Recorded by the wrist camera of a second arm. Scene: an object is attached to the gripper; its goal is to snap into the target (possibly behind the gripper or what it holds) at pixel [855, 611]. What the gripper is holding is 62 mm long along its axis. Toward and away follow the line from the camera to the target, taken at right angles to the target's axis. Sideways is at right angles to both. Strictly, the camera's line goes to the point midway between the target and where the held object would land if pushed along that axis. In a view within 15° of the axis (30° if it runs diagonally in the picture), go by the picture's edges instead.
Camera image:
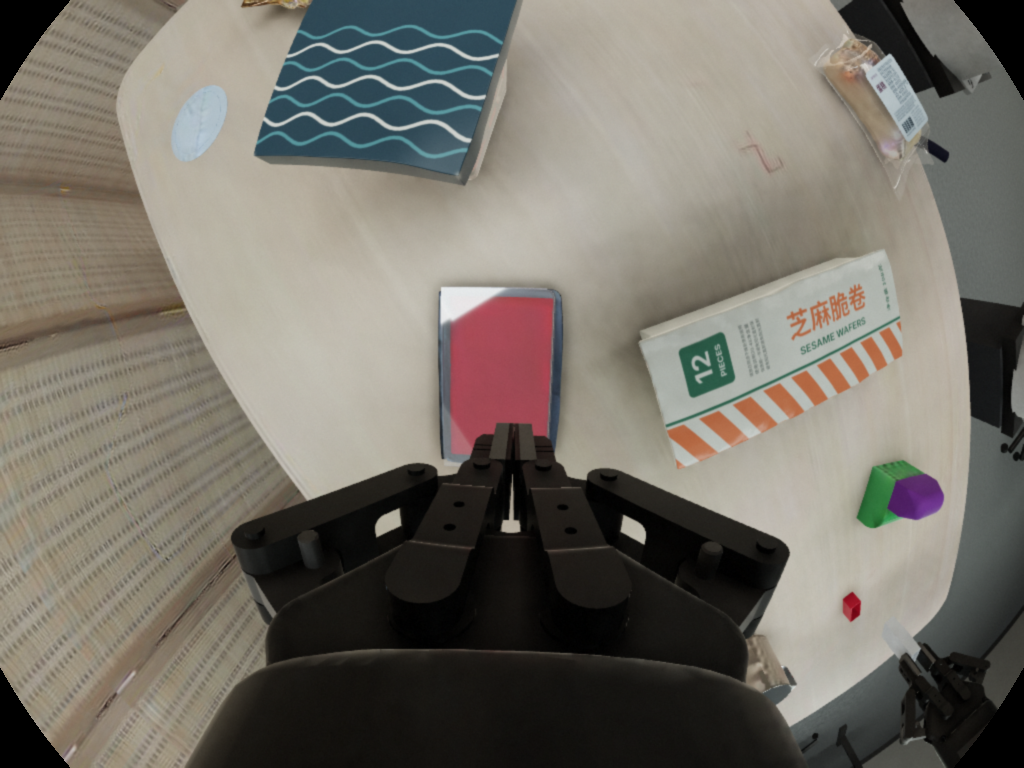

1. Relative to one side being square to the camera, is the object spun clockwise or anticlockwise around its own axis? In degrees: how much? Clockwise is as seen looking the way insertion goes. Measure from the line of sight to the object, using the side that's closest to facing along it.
25° clockwise

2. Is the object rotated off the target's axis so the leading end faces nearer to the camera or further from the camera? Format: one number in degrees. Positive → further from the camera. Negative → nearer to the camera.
0

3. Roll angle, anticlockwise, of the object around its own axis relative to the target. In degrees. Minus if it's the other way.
-3

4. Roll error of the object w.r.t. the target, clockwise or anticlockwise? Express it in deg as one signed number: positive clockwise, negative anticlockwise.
3
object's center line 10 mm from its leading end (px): [891, 631]
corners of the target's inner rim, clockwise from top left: [851, 608], [860, 601], [859, 615], [850, 621]
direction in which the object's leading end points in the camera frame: [0.03, -0.25, 0.97]
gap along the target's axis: 53 mm
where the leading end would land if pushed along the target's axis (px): [865, 601]
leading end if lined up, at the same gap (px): [876, 637]
